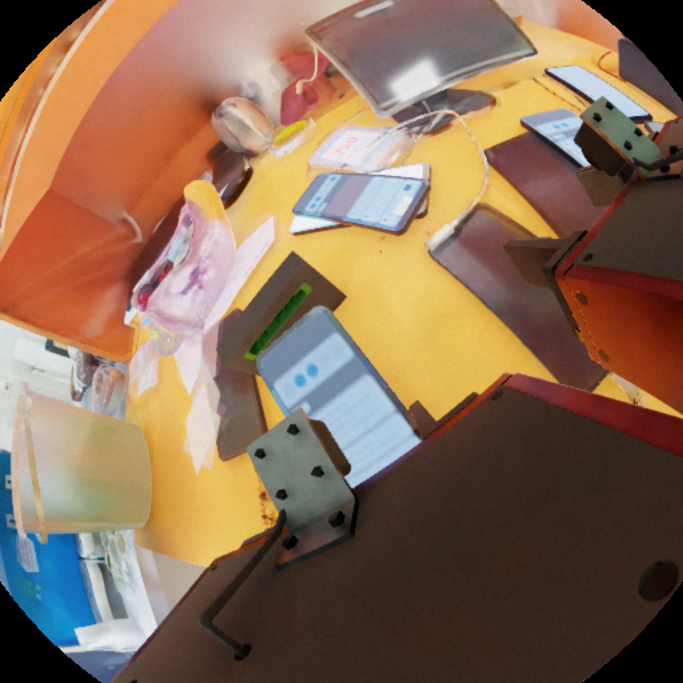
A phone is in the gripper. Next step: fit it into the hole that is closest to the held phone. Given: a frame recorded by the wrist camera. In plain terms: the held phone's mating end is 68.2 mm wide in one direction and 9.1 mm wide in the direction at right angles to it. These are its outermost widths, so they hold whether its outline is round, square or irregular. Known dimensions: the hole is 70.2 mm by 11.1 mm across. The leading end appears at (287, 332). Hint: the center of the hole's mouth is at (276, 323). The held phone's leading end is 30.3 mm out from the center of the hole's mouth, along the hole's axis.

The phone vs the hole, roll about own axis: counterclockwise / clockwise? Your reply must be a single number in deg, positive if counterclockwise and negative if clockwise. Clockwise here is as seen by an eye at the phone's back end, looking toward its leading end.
-6
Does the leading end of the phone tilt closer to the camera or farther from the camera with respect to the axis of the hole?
closer
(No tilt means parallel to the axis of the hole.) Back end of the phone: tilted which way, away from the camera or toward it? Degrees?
Away from the camera, 14°
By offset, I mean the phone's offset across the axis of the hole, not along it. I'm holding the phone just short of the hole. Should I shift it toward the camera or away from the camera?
I should shift it away from the camera.
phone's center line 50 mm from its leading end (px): (325, 388)
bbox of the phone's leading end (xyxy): [256, 304, 319, 358]
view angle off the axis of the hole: 45°
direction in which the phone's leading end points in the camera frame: [-0.56, -0.75, 0.35]
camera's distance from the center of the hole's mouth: 24.0 cm
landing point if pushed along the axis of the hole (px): (271, 309)
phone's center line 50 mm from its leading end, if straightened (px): (324, 380)
